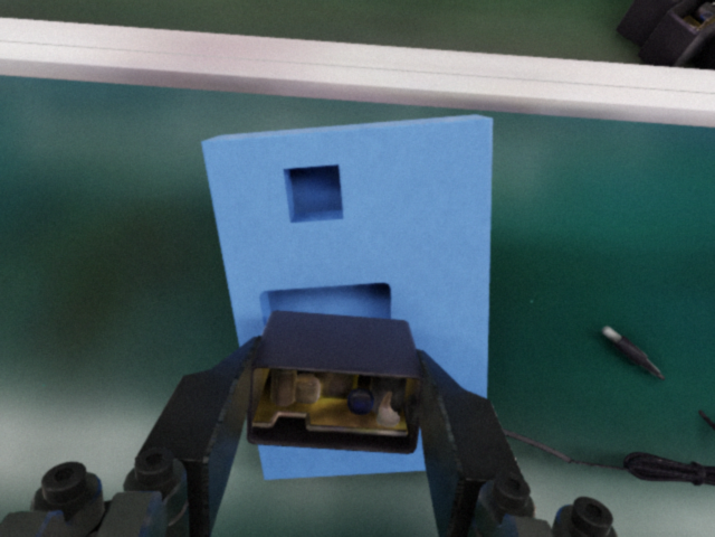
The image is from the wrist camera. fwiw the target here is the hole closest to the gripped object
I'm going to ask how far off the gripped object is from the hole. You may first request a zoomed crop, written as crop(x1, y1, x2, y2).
crop(250, 190, 500, 440)
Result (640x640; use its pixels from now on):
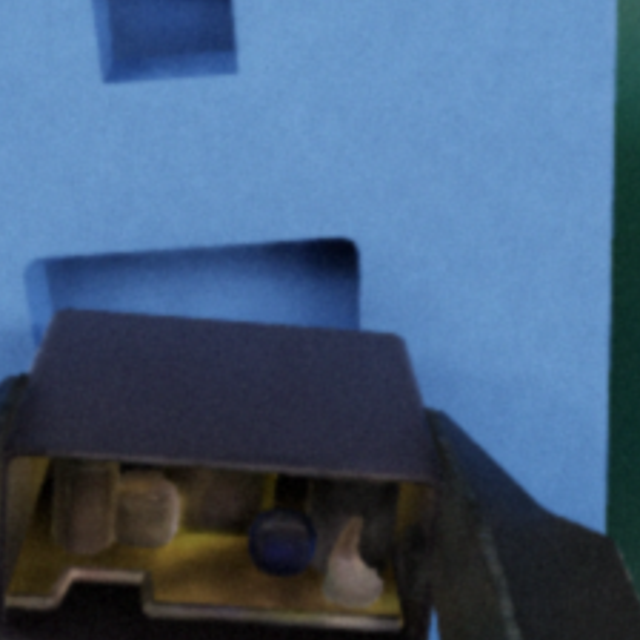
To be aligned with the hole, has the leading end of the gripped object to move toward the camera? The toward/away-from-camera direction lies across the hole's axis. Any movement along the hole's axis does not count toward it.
yes
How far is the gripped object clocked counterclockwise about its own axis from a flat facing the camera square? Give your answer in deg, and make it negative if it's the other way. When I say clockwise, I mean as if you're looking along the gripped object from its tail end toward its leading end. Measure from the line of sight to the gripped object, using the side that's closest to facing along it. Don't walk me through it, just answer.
-2
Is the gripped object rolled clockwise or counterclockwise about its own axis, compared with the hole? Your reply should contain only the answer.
clockwise
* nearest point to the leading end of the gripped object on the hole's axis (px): (189, 389)
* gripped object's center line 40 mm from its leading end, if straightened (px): (207, 586)
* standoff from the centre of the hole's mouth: 18.4 mm
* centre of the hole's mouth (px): (198, 330)
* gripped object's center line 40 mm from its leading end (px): (216, 567)
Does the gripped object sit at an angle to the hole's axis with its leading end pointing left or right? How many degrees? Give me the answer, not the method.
left, 1 deg
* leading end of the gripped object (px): (223, 402)
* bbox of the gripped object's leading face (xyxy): [43, 302, 409, 497]
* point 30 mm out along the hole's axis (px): (183, 433)
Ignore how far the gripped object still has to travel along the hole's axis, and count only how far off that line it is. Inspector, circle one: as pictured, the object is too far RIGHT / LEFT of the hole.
Right
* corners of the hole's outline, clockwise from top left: (20, 259), (358, 235), (368, 398), (46, 420)
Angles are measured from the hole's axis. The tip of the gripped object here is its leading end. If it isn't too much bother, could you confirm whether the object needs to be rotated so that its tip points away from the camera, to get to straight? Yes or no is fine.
No
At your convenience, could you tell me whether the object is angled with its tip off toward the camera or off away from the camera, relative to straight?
Away
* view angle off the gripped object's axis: 26 deg
